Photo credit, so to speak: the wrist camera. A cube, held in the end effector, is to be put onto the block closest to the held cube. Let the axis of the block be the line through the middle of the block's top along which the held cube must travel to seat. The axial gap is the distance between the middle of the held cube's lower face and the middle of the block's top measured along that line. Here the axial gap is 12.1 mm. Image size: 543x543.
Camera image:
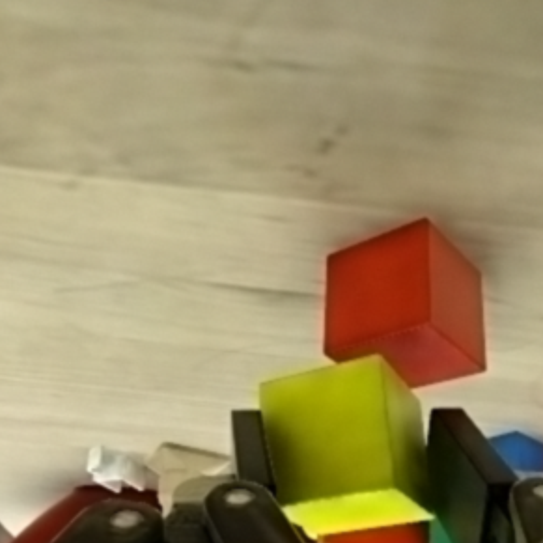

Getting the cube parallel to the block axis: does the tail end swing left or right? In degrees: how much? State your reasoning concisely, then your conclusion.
Leading end at (341, 391)
20 mm back along its center line: (349, 473)
If it were straight, that would be at (339, 473)
The difference has a component of 9.9 px right
At about 4.57 px/mm, that's 9.9 / 4.57 = 2.2 mm
Its tail end leans asin(2.2 / 20) = 6° that way, so its leading end points left
Answer: 6° left
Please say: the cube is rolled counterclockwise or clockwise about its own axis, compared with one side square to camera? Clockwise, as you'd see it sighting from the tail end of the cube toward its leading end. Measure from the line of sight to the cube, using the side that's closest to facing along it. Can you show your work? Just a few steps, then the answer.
Across its leading end, its midline runs from (285, 404) to (401, 377)
Square to the camera, that would run from (280, 396) to (404, 385)
So it's rolled about 20° counterclockwise
Answer: Counterclockwise
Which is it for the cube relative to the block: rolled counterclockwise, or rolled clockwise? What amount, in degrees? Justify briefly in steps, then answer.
Across its leading end, its midline runs from (285, 404) to (401, 377)
Matched to the block, that would run from (292, 407) to (395, 372)
So it's rolled about 12° clockwise
Answer: 12° clockwise
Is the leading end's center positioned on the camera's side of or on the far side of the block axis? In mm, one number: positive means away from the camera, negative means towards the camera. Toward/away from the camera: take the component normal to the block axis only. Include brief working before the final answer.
Leading end at (341, 391), block at (405, 364)
Gap along the axis ≈ 12.1 mm
Pushed straight on, it lands at (342, 344)
Its miss has a component of 19.8 px towards the camera
Scale that way ≈ 1.83 px/mm
Offset = 19.8 / 1.83 = 10.8 mm
Answer: -10.8
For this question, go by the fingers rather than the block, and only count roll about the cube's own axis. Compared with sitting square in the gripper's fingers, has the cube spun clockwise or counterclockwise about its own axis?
Counterclockwise
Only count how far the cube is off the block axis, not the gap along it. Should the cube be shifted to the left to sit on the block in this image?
No
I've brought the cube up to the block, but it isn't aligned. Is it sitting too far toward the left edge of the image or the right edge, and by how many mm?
The left edge, 14.9 mm
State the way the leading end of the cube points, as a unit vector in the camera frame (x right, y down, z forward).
[-0.02, -0.92, 0.40]
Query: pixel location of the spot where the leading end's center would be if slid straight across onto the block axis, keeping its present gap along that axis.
(405, 409)
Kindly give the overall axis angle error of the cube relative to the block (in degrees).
6
